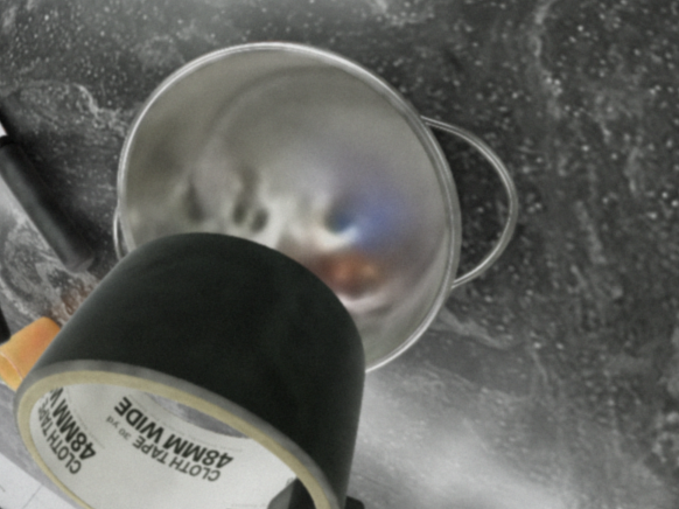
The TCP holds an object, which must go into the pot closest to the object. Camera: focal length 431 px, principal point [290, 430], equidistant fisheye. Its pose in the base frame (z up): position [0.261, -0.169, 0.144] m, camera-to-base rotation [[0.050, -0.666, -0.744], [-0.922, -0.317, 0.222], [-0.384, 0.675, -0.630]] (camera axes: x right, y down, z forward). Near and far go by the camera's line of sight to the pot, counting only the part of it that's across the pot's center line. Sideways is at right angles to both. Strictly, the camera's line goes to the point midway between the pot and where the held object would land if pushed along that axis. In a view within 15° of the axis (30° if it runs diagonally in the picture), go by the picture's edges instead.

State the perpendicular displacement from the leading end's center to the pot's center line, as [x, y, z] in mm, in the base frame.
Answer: [30.7, 1.5, 0.0]

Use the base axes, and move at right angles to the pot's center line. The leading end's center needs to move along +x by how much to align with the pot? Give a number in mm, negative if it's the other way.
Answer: 30.7

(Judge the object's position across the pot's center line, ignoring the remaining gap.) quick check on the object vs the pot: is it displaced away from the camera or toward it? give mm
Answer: away from the camera, 22.9 mm

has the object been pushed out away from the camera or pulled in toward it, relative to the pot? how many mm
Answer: pushed out away from the camera, 22.9 mm

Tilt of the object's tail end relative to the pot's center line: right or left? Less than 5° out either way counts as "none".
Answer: Right

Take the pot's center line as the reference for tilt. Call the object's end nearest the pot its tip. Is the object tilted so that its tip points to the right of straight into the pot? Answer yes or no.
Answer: no

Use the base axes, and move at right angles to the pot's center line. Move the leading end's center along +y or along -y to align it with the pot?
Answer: +y

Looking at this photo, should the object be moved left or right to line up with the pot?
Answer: It should be moved left.

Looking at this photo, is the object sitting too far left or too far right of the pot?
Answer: It's sitting too far right.
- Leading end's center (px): [222, 360]
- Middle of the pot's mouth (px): [261, 232]
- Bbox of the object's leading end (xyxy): [97, 232, 365, 446]
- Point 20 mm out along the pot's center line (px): [230, 255]
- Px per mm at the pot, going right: 3.1
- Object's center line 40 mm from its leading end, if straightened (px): [147, 451]
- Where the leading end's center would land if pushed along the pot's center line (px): [264, 312]
